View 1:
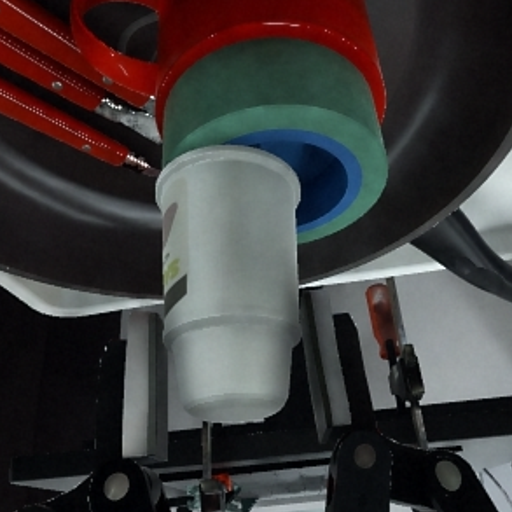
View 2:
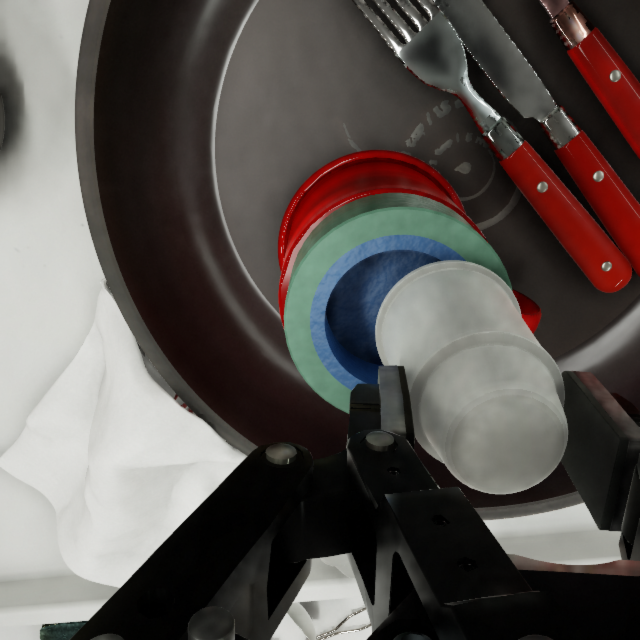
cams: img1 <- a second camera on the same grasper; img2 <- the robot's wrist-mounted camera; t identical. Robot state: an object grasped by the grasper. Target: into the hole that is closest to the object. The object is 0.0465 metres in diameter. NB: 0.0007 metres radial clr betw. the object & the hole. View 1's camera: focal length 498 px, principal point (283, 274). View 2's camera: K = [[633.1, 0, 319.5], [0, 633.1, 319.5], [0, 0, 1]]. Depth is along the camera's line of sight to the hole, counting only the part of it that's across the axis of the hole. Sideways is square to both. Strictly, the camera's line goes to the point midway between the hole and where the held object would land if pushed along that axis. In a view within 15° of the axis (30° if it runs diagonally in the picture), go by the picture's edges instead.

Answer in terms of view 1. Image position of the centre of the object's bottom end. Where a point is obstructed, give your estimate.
(229, 193)

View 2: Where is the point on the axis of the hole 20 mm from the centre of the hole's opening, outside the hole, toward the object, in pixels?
(405, 346)

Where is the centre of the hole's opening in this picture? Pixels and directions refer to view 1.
(276, 191)

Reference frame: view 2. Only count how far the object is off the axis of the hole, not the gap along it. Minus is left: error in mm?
14 mm

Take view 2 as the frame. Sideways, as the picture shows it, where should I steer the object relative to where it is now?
Further left

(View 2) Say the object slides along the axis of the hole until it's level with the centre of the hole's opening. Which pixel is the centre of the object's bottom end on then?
(446, 328)

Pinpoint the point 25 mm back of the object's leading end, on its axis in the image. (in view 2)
(463, 361)

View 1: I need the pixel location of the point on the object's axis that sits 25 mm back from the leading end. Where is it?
(231, 259)

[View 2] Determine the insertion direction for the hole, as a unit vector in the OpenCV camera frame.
[0.02, -0.35, 0.94]

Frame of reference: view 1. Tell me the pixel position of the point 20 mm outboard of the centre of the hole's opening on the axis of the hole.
(281, 242)

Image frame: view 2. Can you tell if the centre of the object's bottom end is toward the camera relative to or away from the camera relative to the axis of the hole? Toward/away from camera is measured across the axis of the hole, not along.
away

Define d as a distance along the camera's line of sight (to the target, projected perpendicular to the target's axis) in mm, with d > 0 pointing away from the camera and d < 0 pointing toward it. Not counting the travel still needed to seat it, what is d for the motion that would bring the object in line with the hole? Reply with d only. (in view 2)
-8

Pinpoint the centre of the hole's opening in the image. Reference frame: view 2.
(398, 322)

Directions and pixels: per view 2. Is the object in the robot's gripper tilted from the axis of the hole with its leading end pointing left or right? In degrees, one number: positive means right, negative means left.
-1

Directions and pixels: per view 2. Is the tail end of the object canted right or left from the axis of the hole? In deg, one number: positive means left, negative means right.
-1

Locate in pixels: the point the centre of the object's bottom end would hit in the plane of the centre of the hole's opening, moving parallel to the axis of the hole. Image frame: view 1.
(228, 190)

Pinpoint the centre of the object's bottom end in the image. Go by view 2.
(447, 329)

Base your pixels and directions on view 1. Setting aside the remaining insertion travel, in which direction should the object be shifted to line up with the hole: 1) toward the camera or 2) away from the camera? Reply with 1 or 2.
2
